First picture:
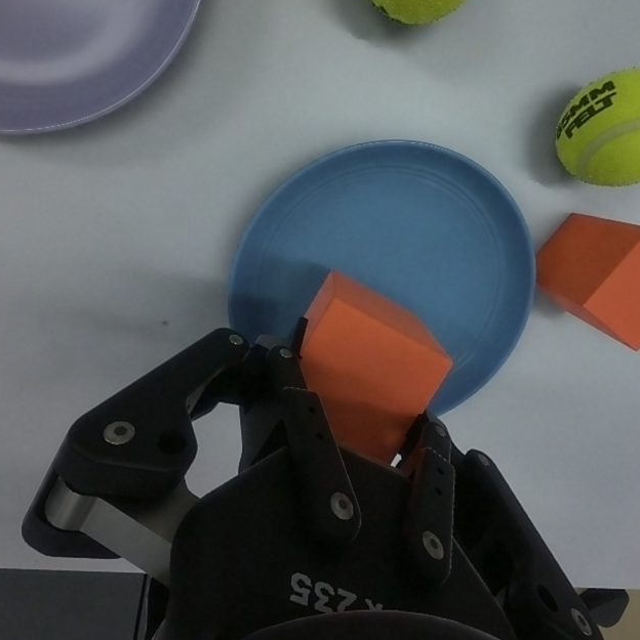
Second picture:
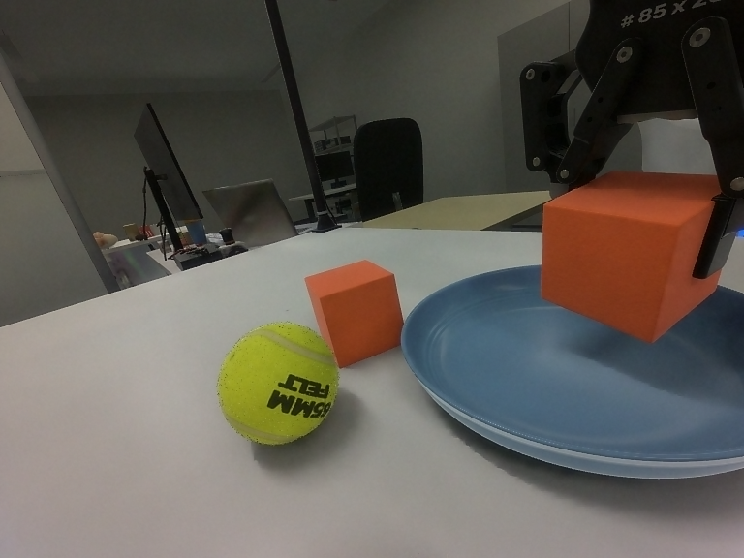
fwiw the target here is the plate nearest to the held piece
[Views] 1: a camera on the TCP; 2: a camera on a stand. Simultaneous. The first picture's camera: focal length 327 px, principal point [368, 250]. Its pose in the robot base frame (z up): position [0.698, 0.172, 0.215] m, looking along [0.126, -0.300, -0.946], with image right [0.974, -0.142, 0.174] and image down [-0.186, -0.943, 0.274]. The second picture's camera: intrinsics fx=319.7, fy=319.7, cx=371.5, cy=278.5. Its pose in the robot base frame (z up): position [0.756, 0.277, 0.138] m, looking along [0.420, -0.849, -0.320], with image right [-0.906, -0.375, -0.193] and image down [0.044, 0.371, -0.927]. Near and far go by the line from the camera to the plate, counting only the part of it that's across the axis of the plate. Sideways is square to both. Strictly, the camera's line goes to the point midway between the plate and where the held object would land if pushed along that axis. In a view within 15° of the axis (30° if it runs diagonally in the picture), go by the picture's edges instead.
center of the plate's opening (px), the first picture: [393, 304]
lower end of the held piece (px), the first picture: [349, 335]
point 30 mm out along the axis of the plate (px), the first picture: [407, 328]
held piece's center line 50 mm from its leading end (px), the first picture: [356, 377]
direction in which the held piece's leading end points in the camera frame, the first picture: [-0.12, -0.12, 0.99]
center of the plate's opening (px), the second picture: [561, 317]
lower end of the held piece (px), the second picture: [621, 295]
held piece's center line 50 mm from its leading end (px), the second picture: [634, 214]
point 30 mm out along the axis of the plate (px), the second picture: [561, 272]
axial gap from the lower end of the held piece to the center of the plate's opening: 11 mm
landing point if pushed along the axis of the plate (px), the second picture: [620, 311]
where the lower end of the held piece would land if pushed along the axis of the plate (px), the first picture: [347, 327]
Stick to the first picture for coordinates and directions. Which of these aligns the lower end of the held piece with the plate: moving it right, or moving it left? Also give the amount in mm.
right, 32 mm
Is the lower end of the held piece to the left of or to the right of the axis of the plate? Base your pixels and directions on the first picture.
left
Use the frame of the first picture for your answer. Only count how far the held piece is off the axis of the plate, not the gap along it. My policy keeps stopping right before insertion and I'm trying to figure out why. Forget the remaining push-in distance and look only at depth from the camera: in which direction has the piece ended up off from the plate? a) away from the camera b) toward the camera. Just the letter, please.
a
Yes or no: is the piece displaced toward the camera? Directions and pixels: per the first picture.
No
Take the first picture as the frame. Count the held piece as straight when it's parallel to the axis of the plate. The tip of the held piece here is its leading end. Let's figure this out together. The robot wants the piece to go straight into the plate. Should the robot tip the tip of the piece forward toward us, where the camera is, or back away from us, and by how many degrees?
Forward toward us, 10 degrees.
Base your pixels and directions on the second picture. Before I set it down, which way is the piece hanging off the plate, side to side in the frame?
Right
